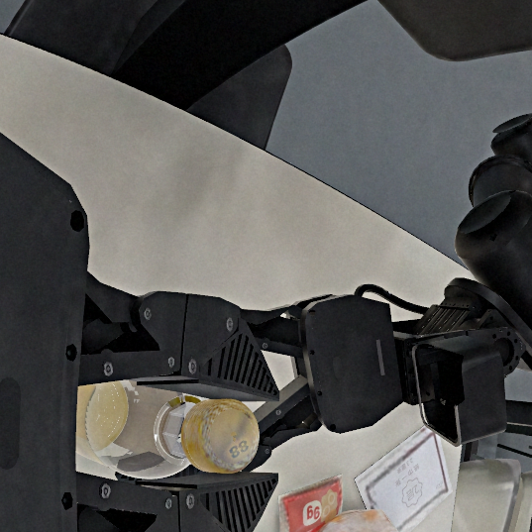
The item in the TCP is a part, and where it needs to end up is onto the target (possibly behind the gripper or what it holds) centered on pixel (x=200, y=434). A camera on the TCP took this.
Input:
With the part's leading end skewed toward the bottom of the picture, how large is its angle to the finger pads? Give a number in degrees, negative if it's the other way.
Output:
-1

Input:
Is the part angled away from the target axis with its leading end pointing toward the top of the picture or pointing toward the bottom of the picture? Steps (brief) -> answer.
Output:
Leading end at (210, 435)
10 mm back along its center line: (223, 436)
If it were straight, that would be at (222, 438)
The difference has a component of 2.1 px toward the top of the picture
At about 2.44 px/mm, that's 2.1 / 2.44 = 0.9 mm
Its back end leans asin(0.9 / 10) = 5° that way, so its leading end points toward the bottom of the picture
Final answer: down

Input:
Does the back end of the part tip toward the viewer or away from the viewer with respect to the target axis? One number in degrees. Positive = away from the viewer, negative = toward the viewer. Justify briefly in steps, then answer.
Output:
If it were straight, the part would be seen about 31° from end-on
It's seen about 32° from end-on
Its back end leans 32 - 31 = 1° away from the viewer, so its leading end points toward the viewer
Final answer: 1

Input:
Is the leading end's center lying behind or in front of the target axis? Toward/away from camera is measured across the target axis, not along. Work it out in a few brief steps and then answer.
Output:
Leading end at (210, 435), target at (200, 434)
Gap along the axis ≈ 5.4 mm
Pushed straight on, it lands at (204, 434)
Its miss has a component of 4.5 px away from the viewer
Scale that way ≈ 1.92 px/mm
Offset = 4.5 / 1.92 = 2.3 mm
Final answer: behind
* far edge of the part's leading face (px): (238, 441)
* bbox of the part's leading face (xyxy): [180, 399, 239, 471]
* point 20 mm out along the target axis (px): (223, 439)
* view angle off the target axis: 30°
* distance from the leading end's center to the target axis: 2.4 mm
